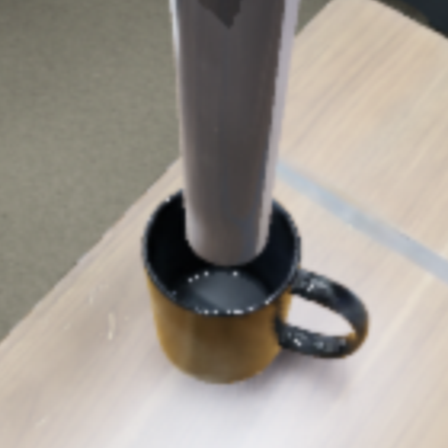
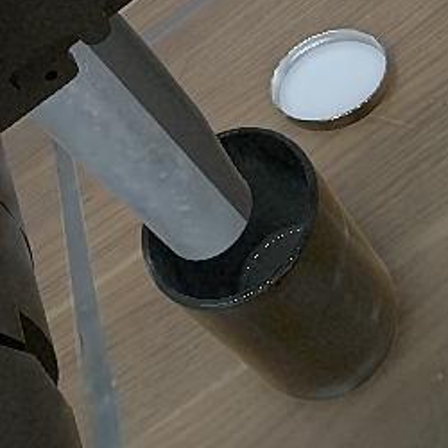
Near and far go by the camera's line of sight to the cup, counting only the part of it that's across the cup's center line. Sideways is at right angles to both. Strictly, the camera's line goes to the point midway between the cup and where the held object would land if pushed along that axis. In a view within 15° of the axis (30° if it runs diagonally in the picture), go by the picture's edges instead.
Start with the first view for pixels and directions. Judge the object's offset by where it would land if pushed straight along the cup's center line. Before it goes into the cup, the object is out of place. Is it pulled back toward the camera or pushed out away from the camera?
Pushed out
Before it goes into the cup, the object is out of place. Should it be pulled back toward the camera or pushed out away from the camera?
Pulled back
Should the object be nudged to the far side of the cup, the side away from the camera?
No
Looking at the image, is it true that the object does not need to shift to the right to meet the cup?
Yes
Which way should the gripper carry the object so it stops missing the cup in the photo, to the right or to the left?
It should carry it to the left.
